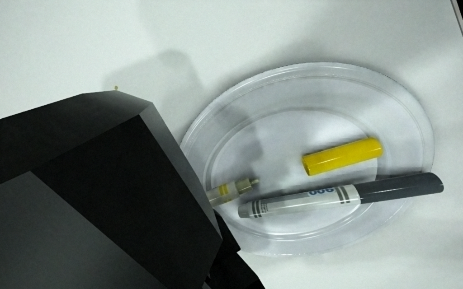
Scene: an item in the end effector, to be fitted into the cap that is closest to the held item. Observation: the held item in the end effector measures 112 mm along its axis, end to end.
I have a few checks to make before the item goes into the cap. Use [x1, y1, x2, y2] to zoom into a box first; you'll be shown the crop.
[210, 130, 330, 250]
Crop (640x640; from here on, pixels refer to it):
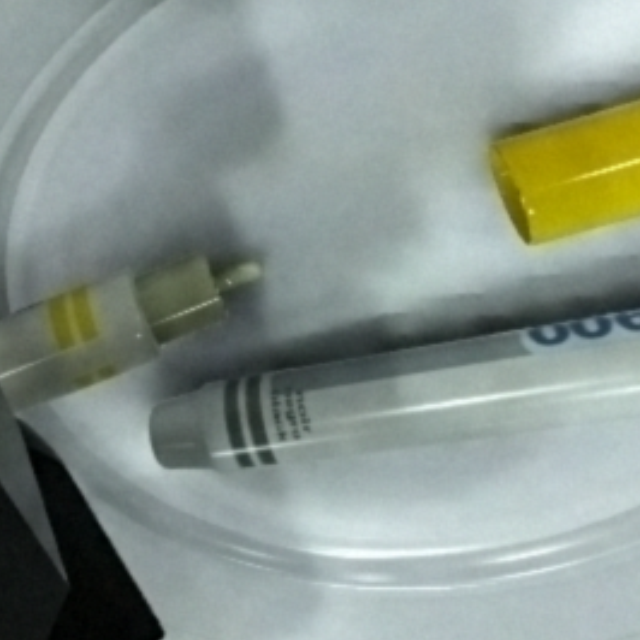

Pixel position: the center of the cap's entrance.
[509, 194]

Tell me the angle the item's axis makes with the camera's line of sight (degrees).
89°

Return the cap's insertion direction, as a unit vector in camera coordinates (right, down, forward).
[0.93, -0.32, -0.20]

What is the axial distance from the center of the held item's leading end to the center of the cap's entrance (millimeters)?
35.4 mm

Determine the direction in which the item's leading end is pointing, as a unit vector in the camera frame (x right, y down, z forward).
[0.92, -0.38, -0.05]

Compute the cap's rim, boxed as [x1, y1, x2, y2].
[489, 145, 531, 244]

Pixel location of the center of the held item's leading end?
[263, 264]

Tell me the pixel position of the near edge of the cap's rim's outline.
[518, 191]

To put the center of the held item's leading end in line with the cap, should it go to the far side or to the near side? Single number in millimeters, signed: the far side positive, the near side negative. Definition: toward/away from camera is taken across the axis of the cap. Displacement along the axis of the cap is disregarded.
-7.9

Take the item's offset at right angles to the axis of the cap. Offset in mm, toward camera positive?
-7.9 mm

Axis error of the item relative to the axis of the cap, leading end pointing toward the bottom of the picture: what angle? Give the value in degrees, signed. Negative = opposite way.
-5

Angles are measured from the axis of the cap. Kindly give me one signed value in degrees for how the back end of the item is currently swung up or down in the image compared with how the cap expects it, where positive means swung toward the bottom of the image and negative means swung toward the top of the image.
+5°

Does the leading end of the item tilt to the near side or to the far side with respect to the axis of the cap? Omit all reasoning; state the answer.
Far side

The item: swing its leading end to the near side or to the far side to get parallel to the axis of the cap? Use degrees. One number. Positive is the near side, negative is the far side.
7
